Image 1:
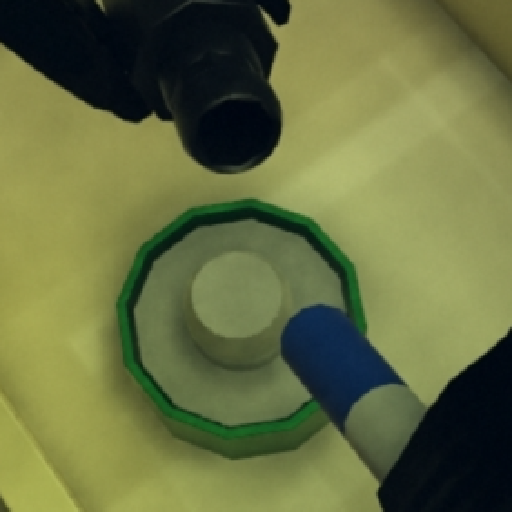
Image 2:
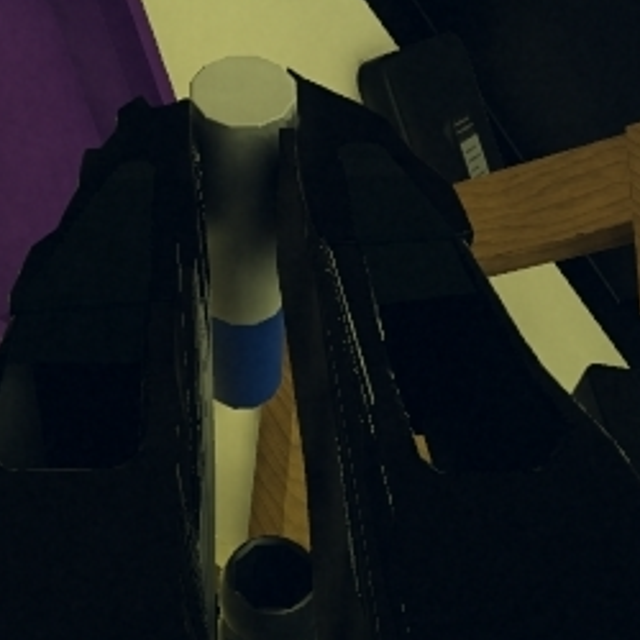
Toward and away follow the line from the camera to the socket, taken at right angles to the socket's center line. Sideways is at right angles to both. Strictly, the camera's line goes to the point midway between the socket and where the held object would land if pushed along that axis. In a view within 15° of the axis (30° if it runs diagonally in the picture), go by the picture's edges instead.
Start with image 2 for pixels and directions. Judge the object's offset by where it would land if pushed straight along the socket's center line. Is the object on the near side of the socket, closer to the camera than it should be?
No
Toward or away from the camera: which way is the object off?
Away from the camera
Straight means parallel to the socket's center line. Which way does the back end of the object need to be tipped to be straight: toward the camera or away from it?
The back end needs to be tipped away from the camera.
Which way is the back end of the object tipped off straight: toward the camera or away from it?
The back end is tipped toward the camera.
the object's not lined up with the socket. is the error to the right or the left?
to the left
